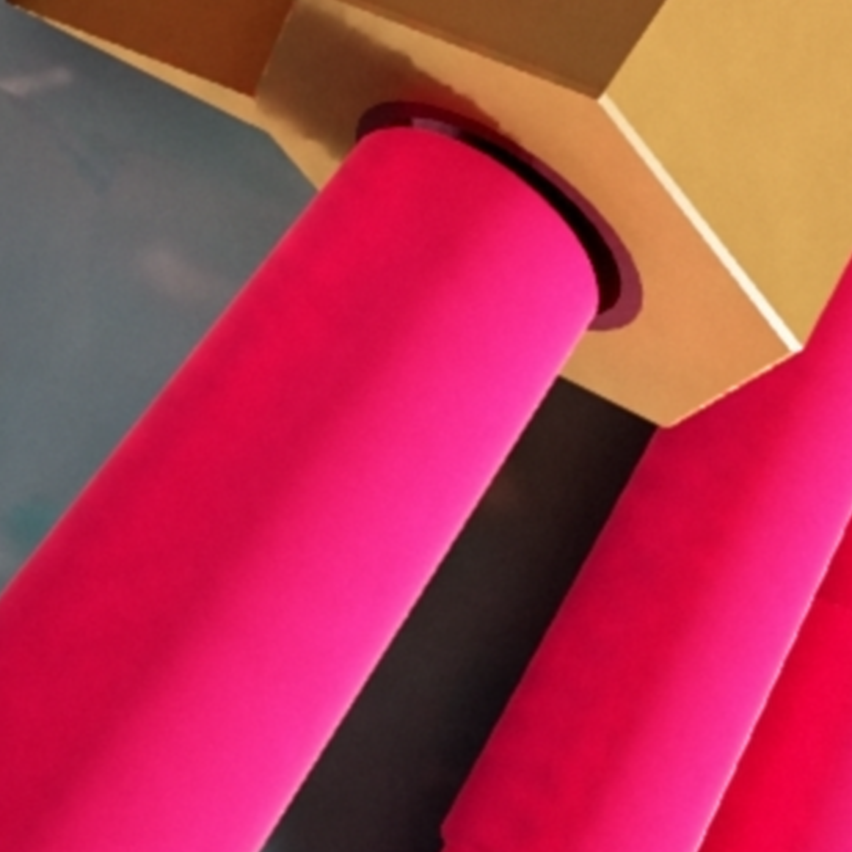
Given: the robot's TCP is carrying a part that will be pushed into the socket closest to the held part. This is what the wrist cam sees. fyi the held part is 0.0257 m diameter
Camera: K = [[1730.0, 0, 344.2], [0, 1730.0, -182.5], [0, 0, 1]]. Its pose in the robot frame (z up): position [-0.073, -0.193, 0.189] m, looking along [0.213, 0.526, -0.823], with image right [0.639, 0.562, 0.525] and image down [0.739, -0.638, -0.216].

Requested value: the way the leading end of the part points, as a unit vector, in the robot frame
[0.05, 1.00, -0.06]

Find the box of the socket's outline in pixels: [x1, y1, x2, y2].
[375, 118, 621, 315]

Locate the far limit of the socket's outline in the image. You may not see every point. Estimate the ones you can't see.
[461, 264]

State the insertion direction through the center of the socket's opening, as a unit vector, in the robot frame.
[0.00, 1.00, 0.00]

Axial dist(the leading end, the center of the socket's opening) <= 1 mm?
No

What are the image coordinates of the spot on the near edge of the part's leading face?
[513, 169]

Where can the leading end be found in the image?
[472, 230]

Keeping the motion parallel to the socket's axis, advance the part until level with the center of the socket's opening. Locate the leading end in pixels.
[498, 192]

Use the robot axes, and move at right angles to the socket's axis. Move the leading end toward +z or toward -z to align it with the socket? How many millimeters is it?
-z, 4.1 mm

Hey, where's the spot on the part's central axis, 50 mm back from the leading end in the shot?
[121, 727]

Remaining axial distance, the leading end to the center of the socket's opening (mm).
4.5 mm

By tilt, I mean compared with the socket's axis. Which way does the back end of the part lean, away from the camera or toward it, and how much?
Toward the camera, 4.3 degrees.

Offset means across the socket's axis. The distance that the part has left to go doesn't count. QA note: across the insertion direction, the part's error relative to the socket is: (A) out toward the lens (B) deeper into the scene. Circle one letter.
A
